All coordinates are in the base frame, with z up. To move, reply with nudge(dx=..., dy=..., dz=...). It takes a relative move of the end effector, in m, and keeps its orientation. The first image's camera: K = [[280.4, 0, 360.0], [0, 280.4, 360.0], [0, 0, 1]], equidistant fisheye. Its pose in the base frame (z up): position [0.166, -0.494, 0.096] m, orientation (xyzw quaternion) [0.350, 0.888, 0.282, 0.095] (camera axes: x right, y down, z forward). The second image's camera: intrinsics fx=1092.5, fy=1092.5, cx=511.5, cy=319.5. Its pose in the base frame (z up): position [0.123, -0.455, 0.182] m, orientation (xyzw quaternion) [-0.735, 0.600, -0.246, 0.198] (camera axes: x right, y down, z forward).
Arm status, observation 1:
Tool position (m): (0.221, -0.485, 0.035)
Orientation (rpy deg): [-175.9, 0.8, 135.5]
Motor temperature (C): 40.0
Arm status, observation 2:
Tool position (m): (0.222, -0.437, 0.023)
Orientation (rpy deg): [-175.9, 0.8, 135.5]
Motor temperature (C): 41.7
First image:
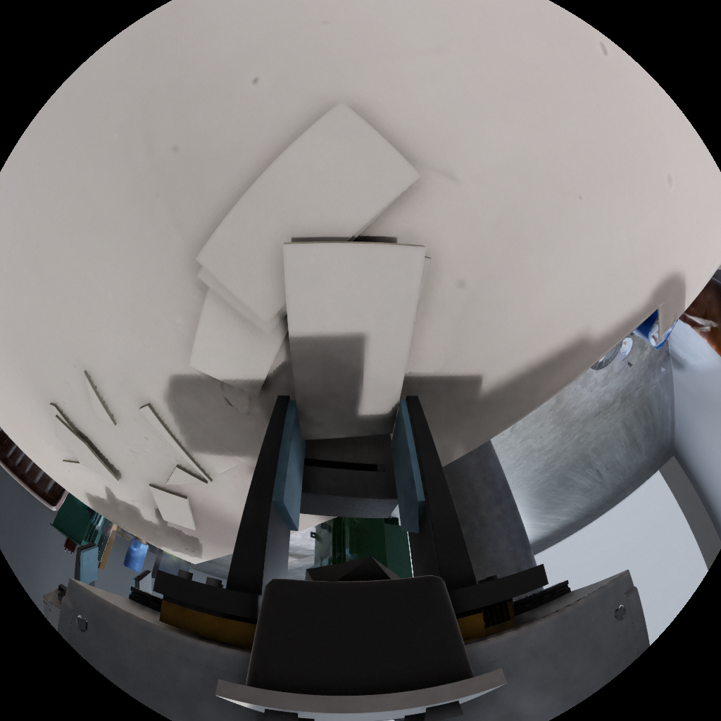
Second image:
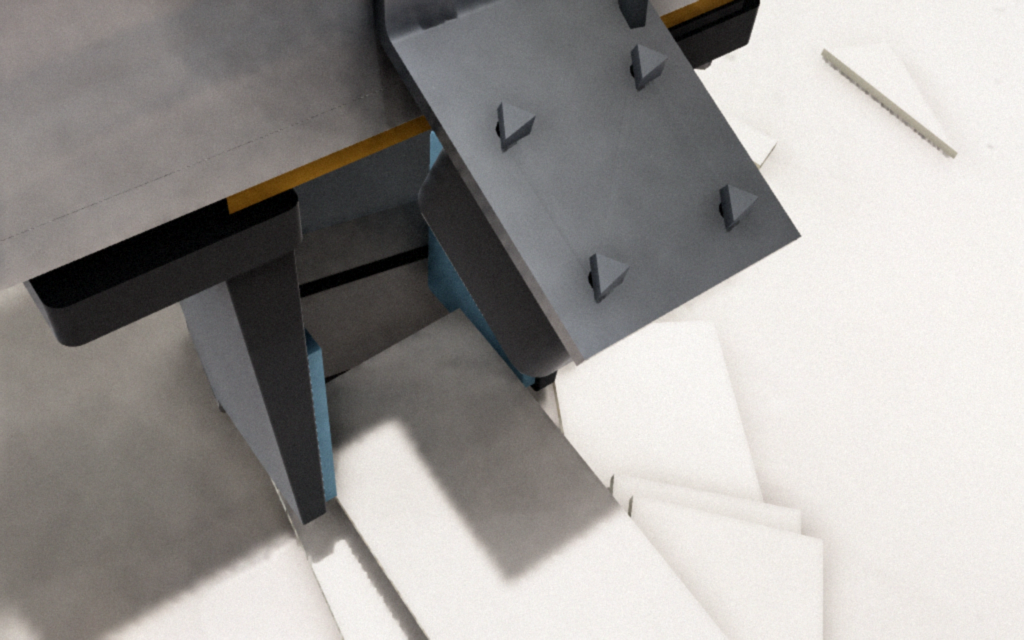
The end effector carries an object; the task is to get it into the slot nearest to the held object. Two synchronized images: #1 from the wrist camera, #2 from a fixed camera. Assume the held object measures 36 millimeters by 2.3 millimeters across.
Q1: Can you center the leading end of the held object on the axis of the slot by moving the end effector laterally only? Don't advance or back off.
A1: nudge(dx=0.002, dy=-0.002, dz=0.004)
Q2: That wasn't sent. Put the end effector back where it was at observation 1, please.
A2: nudge(dx=-0.001, dy=-0.048, dz=0.012)
